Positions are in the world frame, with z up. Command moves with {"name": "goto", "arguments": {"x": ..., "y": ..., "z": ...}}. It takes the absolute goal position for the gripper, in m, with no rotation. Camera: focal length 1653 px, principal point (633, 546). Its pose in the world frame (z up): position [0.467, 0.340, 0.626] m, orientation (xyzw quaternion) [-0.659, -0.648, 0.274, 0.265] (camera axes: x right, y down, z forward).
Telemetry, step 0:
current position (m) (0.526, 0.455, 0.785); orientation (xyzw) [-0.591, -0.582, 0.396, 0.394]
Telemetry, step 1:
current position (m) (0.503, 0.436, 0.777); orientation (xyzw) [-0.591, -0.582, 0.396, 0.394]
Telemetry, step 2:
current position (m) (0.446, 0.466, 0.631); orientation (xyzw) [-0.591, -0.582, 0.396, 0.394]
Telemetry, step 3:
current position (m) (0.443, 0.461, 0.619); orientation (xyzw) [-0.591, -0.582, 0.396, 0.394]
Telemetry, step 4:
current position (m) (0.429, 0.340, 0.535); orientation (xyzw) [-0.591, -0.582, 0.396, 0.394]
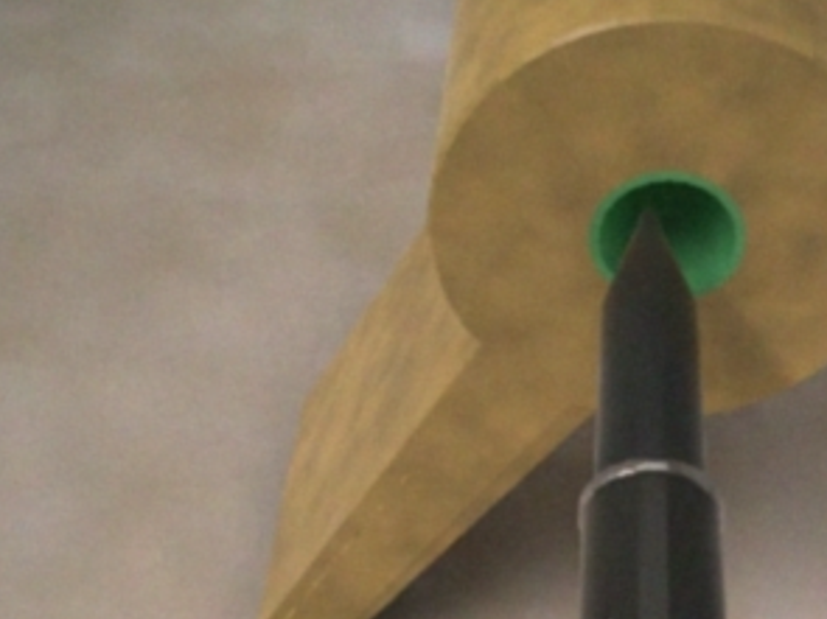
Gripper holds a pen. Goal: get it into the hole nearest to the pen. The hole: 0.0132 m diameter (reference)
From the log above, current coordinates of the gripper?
(0.429, 0.340, 0.535)

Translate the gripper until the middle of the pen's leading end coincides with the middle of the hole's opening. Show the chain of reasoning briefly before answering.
Now at (0.429, 0.340, 0.535)
Move by (-0.003, 0.002, -0.006)
x: 0.429 - 0.003 = 0.426
y: 0.340 + 0.002 = 0.342
z: 0.535 - 0.006 = 0.529
So: {"name": "goto", "arguments": {"x": 0.426, "y": 0.342, "z": 0.529}}

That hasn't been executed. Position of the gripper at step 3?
(0.443, 0.461, 0.619)
